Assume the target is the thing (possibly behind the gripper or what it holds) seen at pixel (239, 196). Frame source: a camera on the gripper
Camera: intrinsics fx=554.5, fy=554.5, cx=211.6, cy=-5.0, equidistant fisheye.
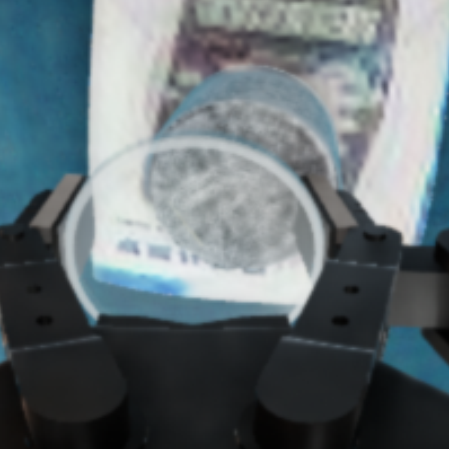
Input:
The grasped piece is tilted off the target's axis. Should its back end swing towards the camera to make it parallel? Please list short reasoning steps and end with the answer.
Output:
Leading end at (194, 247)
10 mm back along its center line: (193, 267)
If it were straight, that would be at (185, 270)
The difference has a component of 4.9 px towards the camera
At about 3.54 px/mm, that's 4.9 / 3.54 = 1.4 mm
Its back end leans asin(1.4 / 10) = 8° that way, so its leading end points away from the camera
Final answer: No
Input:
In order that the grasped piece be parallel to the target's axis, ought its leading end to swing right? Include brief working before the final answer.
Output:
Leading end at (194, 247)
10 mm back along its center line: (193, 267)
If it were straight, that would be at (185, 270)
The difference has a component of 7.3 px right
At about 4.57 px/mm, that's 7.3 / 4.57 = 1.6 mm
Its back end leans asin(1.6 / 10) = 9° that way, so its leading end points left
Final answer: Yes
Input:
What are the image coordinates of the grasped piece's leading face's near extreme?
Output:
(228, 132)
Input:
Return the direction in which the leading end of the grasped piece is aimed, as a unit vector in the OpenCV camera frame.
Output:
[-0.02, -0.02, 1.00]
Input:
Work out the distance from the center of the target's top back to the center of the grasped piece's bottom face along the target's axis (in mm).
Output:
28.8
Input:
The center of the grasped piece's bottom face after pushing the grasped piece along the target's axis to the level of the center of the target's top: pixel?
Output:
(214, 194)
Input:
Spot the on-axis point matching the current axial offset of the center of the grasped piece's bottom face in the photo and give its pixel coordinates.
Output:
(223, 250)
